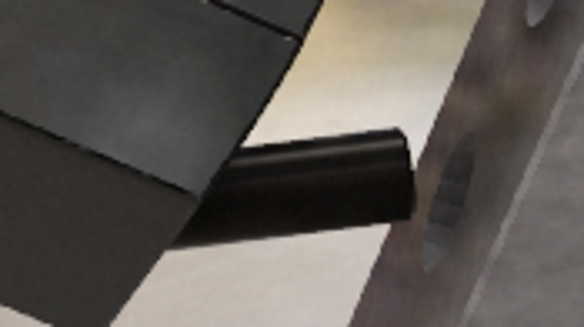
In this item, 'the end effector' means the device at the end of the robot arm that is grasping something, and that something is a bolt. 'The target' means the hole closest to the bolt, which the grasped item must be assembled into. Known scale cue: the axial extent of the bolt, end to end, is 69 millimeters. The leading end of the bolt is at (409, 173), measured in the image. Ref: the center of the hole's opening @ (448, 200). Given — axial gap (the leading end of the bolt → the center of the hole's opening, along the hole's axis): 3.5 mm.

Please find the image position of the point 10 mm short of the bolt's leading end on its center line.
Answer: (298, 187)

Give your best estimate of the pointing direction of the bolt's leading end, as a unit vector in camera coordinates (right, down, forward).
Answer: [0.99, -0.12, 0.03]

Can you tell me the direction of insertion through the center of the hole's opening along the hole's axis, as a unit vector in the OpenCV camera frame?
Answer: [0.95, 0.31, 0.08]

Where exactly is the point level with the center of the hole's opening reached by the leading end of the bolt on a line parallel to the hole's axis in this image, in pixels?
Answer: (445, 185)

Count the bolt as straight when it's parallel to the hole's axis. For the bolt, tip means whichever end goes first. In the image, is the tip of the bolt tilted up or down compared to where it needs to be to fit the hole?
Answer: up

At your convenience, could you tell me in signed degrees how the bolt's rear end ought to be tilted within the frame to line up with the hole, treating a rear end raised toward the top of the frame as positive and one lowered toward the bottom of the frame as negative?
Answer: +25°

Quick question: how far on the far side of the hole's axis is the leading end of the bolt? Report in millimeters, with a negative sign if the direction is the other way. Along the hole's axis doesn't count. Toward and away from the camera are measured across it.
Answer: 3.1

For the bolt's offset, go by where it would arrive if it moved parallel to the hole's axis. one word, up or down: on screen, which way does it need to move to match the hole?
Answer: down

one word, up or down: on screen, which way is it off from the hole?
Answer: up
